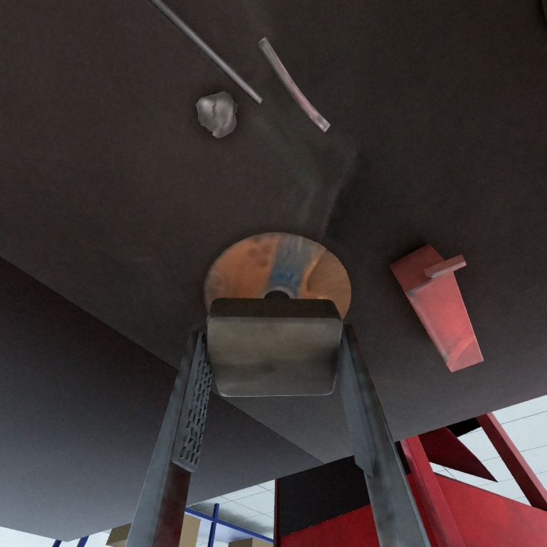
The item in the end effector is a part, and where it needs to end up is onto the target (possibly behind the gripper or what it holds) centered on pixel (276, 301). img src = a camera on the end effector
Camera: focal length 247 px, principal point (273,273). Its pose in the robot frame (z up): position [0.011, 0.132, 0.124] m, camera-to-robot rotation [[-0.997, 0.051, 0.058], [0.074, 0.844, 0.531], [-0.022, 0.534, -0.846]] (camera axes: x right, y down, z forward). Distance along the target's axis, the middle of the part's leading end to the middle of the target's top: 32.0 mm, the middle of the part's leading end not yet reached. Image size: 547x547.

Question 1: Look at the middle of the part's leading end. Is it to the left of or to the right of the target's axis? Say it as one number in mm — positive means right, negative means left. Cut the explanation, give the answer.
-1.6
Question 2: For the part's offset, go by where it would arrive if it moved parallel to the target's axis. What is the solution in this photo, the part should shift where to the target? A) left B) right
B
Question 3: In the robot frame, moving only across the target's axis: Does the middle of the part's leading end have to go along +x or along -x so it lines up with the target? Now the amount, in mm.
-x, 1.6 mm
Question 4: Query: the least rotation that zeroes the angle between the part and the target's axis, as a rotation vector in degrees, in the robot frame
[1, 2, 0]
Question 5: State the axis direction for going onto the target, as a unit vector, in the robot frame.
[0.00, 0.00, -1.00]
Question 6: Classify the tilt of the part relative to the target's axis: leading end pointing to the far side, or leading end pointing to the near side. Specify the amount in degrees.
near side, 1 degree
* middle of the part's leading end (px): (272,341)
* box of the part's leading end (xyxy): [201, 295, 341, 376]
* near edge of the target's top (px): (278,233)
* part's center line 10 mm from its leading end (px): (273,357)
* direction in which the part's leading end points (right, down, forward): [-0.01, -0.55, 0.83]
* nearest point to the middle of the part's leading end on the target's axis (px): (276,340)
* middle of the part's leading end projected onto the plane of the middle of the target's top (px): (274,302)
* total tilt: 2 degrees
